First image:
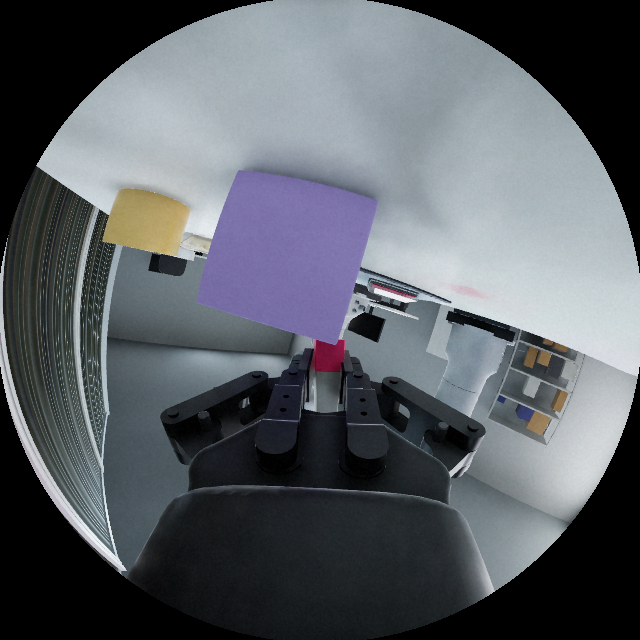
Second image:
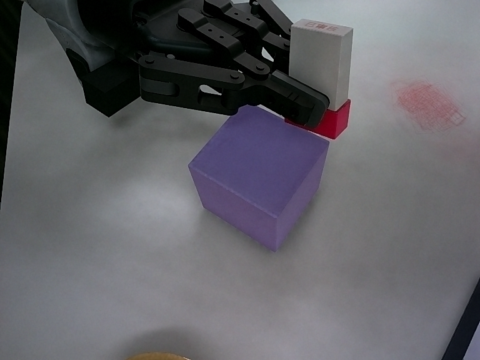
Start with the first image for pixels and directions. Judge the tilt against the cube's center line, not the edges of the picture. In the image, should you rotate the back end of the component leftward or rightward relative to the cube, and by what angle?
Leftward, 14°
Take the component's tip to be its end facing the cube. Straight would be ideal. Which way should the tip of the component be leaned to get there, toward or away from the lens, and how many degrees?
Toward the lens, 12°
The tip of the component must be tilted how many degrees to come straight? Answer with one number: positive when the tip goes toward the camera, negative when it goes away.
+12°
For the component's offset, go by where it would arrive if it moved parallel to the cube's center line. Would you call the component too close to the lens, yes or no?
No
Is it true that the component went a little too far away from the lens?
Yes
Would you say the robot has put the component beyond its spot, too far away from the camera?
Yes
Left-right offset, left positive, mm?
-34.4 mm
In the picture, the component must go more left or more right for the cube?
More left
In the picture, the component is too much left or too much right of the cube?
Too much right
